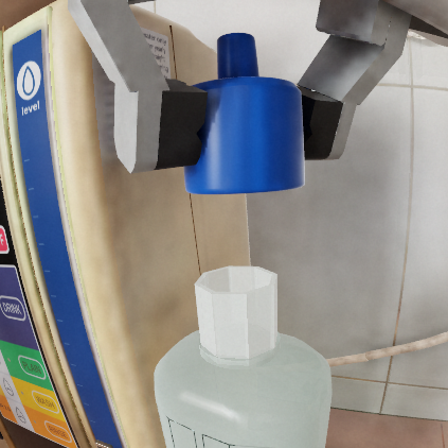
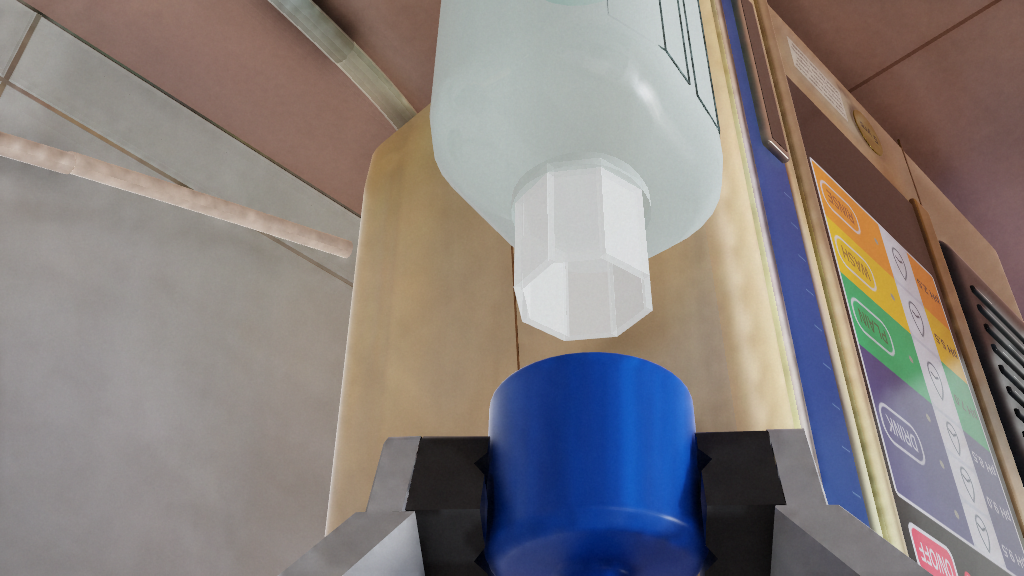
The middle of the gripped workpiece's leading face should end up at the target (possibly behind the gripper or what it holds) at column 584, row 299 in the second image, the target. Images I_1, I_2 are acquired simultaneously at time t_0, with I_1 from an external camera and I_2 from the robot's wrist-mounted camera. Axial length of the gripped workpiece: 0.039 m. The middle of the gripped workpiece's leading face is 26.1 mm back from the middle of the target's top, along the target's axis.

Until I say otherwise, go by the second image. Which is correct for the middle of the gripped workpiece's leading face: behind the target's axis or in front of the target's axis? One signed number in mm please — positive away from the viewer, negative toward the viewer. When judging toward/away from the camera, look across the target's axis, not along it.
-7.7

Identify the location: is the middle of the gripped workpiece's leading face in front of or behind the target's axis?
in front

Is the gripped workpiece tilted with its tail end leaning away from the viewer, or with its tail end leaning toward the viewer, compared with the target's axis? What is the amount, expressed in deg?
away, 1 degree

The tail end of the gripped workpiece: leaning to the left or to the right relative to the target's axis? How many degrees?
0 degrees
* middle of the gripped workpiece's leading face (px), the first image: (245, 187)
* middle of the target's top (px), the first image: (236, 278)
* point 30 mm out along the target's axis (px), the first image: (230, 170)
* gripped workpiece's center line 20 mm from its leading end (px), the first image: (240, 106)
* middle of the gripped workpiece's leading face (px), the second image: (590, 406)
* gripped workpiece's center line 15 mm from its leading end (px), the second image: (593, 502)
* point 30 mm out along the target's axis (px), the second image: (589, 457)
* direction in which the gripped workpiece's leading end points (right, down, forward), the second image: [0.02, -0.79, 0.62]
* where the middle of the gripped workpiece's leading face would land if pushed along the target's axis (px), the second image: (585, 268)
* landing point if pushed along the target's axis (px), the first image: (249, 287)
